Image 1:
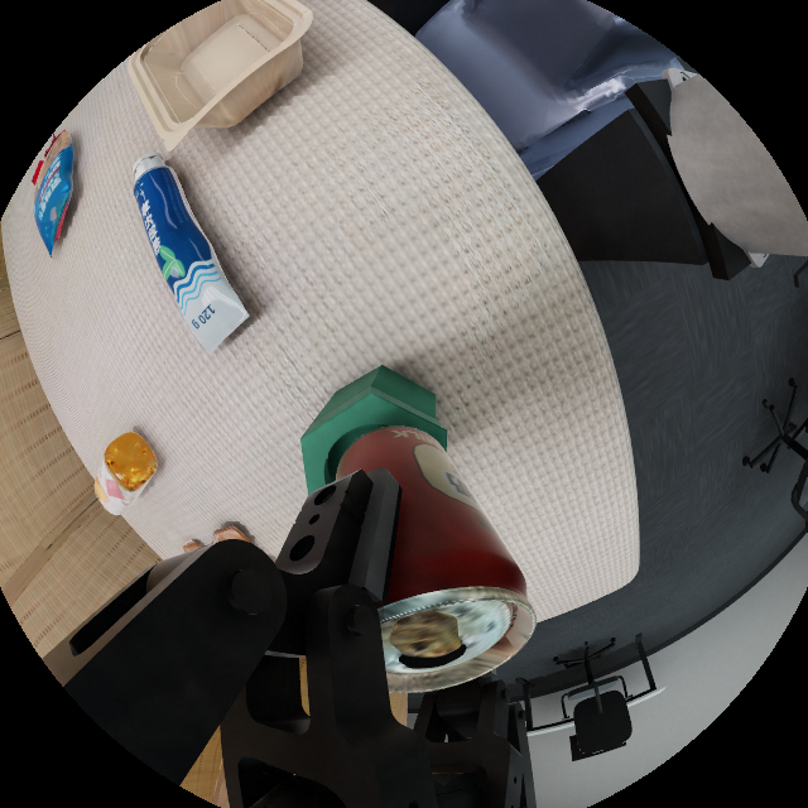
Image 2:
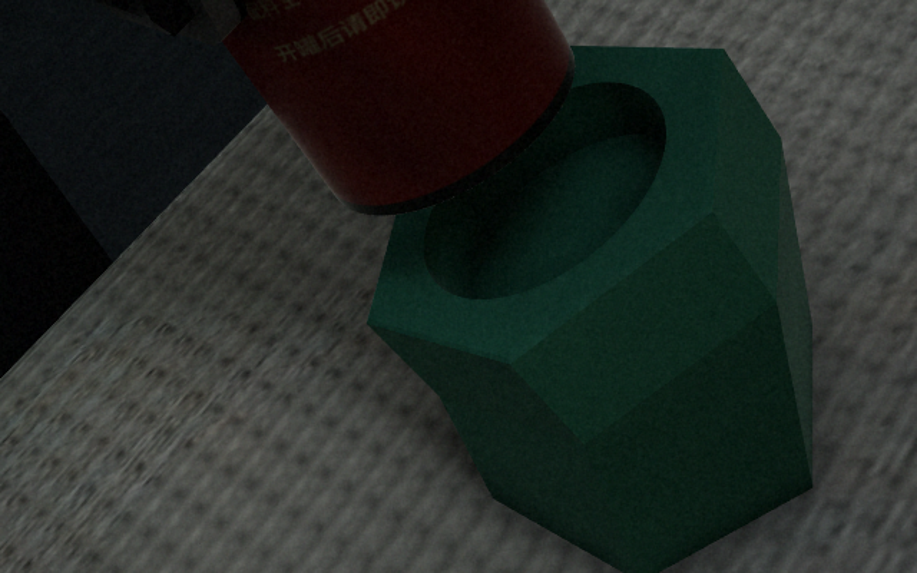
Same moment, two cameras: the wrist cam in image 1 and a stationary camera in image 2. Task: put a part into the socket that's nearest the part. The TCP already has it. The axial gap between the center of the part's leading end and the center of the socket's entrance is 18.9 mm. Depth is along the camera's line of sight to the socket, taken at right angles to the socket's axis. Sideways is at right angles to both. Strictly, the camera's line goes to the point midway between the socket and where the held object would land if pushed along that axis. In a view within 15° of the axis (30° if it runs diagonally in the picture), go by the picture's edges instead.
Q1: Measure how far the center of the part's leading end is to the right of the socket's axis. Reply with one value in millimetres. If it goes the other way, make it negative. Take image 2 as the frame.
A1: -5.1
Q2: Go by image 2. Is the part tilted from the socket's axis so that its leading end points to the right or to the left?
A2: left
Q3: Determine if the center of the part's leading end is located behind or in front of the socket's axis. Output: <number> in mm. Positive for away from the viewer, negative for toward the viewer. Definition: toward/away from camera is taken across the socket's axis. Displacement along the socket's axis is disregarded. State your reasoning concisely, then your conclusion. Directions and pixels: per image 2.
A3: Image 2: leading end at x=451, y=120, socket at x=539, y=186
Image 1: leading end at x=394, y=479, socket at x=376, y=475
Let g be the gap along the axis, d the offset away from image 2's camera, and s the offset to the right in image 2
s ≈ -5.1 mm
In image 2 it looks 20.3 mm out along the axis: 0.83 g + 0.55 d + 0.01 s = 20.3
In image 1 it looks 8.0 mm across the axis (right is positive): 1.0 d + 0.04 s = 8.0
Solving: g = 19.1 mm, d = 8.2 mm
Answer: +8.2
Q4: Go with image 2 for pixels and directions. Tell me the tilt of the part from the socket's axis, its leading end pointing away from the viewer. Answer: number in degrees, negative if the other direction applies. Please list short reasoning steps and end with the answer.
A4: If it were straight, the part would be seen about 61° from end-on
It's seen about 62° from end-on
Its tail end leans 62 - 61 = 1° away from the viewer, so its leading end points toward the viewer
Answer: -1
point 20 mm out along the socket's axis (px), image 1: x=377, y=492
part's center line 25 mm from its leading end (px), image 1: x=401, y=510
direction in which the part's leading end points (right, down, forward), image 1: [-0.14, -0.27, 0.95]
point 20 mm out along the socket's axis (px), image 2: x=482, y=115
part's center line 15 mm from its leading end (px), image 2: x=412, y=59
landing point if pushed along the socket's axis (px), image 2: x=505, y=185
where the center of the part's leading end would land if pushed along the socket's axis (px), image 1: x=391, y=464
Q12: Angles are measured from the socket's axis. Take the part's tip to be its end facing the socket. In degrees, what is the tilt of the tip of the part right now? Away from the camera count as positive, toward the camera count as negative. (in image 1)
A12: -6°
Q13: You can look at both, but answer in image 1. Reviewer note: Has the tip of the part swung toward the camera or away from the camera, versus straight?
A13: The tip has swung 6° toward the camera.
